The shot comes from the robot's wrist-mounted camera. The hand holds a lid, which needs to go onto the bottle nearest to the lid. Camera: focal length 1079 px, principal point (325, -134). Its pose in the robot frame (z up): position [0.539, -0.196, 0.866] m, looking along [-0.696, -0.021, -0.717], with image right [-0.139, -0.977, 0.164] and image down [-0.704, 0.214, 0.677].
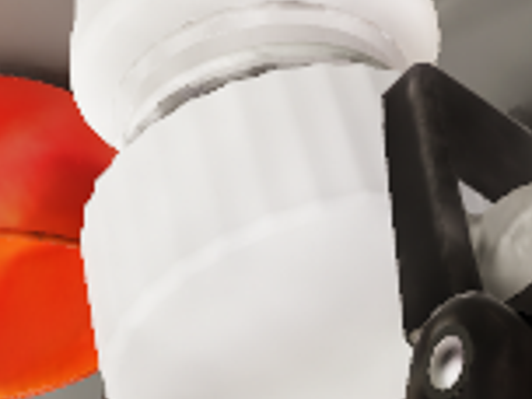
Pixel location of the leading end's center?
(281, 200)

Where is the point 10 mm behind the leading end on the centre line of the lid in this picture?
(301, 268)

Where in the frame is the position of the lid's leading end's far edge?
(298, 303)

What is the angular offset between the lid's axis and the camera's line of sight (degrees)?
56

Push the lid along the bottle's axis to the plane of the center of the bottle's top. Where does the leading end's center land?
(275, 160)

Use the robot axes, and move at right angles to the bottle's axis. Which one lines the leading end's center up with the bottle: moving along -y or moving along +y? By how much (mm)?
0.5 mm +y

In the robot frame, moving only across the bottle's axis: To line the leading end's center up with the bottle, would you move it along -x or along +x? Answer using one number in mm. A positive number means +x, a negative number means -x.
0.4

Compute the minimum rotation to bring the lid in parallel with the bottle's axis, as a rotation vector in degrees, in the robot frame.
[-7, -4, 0]

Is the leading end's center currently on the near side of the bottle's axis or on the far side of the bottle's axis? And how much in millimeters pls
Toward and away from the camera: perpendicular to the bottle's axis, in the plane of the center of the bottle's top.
0.4 mm to the far side

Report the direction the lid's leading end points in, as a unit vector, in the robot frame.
[-0.07, 0.12, -0.99]

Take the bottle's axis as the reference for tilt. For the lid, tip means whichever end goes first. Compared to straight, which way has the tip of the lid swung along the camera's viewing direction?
Away from the camera

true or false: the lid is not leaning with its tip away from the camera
false

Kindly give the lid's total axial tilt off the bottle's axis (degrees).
8
